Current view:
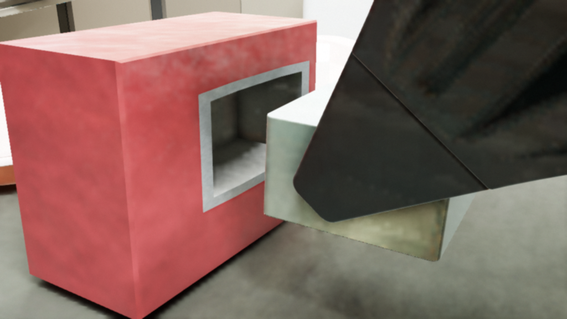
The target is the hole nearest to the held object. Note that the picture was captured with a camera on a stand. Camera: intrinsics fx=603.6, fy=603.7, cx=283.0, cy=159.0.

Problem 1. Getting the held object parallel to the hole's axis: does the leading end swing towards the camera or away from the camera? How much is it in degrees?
away, 5 deg
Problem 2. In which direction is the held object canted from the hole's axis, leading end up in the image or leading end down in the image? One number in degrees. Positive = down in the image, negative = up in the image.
-1
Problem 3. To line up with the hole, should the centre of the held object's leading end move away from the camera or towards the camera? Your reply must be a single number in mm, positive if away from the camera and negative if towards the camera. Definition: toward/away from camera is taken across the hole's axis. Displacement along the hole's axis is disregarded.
8.4
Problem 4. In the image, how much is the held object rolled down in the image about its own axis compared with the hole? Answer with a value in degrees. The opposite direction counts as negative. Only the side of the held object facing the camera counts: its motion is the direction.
0
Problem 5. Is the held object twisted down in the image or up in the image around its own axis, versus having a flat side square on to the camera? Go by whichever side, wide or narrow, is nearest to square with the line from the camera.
down
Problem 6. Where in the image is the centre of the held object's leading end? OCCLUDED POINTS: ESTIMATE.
(302, 140)
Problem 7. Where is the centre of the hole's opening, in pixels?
(261, 129)
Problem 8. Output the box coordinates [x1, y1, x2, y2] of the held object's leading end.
[260, 78, 338, 214]
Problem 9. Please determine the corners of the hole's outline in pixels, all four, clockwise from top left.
(210, 99), (301, 69), (300, 152), (213, 199)
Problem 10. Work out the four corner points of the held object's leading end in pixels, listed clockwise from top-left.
(263, 115), (338, 78), (332, 158), (260, 214)
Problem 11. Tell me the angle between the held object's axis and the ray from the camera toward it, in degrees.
67 deg
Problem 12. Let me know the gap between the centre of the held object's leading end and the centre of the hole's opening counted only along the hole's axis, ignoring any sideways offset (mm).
16.8 mm
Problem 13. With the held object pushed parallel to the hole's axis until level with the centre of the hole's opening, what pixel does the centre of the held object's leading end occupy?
(242, 128)
